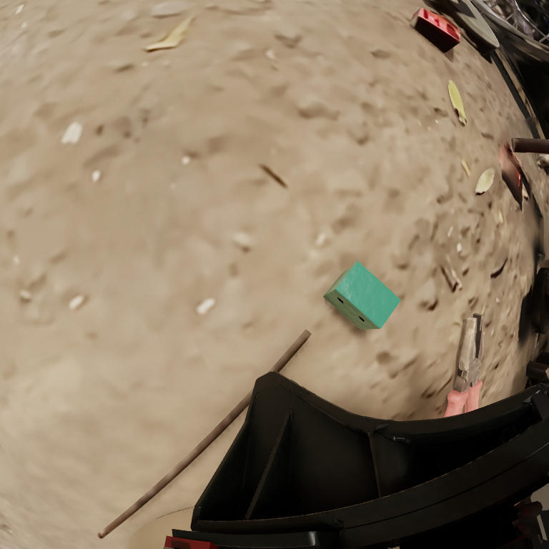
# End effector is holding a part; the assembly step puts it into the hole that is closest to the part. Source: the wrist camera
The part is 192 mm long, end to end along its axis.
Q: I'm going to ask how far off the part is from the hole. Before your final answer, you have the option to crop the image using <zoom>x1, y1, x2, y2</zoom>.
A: <zoom>260, 290, 360, 390</zoom>
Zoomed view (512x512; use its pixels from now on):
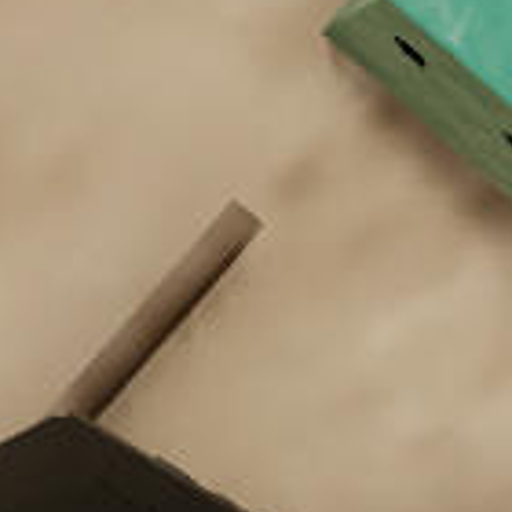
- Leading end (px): (251, 215)
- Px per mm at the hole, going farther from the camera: 2.4
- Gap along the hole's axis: 23.6 mm
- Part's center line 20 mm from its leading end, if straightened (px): (121, 365)
